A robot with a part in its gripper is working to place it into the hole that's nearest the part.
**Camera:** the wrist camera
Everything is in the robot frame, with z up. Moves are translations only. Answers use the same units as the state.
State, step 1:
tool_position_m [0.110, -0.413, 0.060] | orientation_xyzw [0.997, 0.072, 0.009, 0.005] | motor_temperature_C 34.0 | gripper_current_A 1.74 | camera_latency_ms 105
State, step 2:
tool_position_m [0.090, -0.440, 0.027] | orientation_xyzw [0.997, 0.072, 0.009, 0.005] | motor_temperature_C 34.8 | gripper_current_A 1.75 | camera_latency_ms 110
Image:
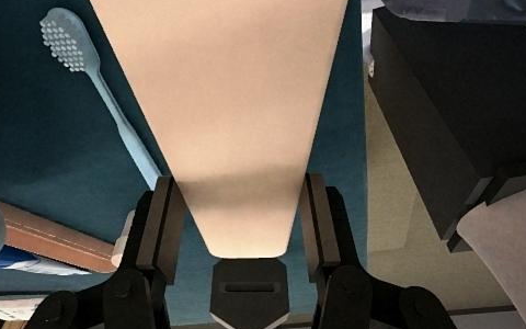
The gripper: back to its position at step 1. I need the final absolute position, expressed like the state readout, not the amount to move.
[0.110, -0.413, 0.060]
